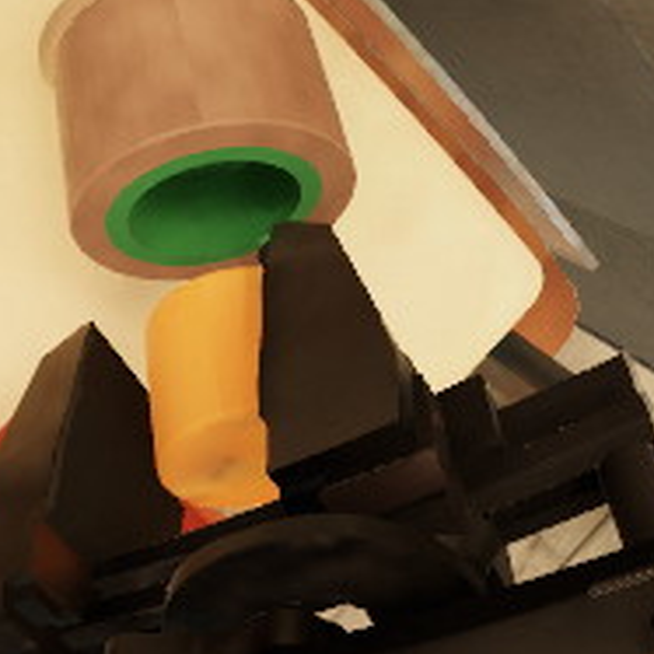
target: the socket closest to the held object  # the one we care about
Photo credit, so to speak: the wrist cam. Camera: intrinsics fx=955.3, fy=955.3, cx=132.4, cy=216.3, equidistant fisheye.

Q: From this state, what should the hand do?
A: Swing the held object's rear end 14° farther from the camera, pivoting on its leading end. Move the held object 0.8 mm right and 2.6 mm closer to the camera. Then push it straight in.
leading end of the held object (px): (232, 323)
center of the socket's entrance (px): (215, 211)
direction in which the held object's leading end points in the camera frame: [-0.08, -0.70, 0.71]
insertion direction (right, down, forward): [-0.13, -0.84, 0.52]
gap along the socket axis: 18.2 mm
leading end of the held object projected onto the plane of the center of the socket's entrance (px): (211, 221)
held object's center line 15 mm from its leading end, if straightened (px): (250, 415)
